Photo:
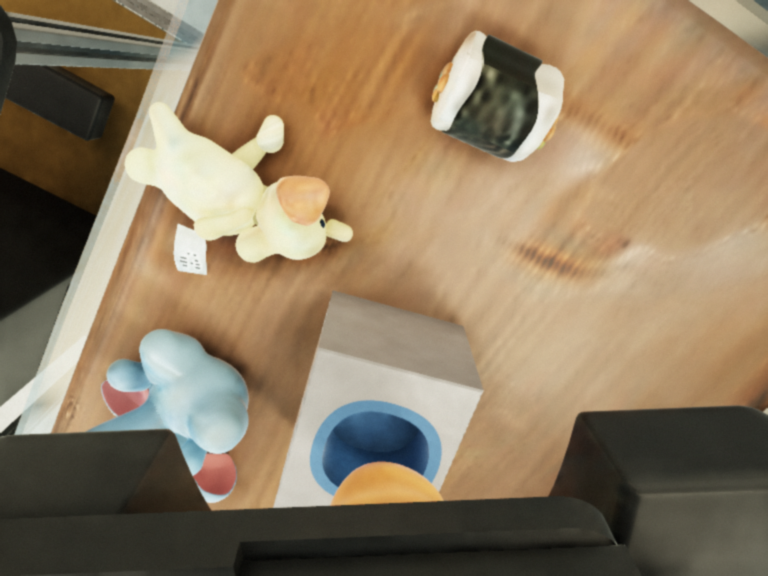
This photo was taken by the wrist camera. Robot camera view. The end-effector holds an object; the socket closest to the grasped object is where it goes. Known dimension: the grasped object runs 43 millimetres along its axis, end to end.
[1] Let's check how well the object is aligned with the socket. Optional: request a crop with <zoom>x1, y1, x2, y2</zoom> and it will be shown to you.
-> <zoom>250, 306, 520, 576</zoom>
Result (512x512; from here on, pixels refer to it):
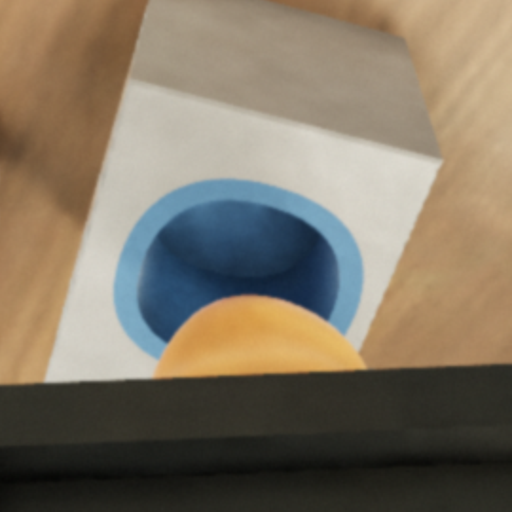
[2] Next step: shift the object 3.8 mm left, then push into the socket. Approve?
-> No. Tilt the object's tail end 13.3 degrees away from the camera, pivoting on its leading end. Then make that move, and slide it straight in.
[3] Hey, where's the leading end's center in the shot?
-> (257, 396)
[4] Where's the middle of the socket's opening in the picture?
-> (237, 286)
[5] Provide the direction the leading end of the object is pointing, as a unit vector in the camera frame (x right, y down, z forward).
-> [0.00, -0.16, 0.99]
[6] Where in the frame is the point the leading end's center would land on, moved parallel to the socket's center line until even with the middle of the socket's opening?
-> (257, 285)
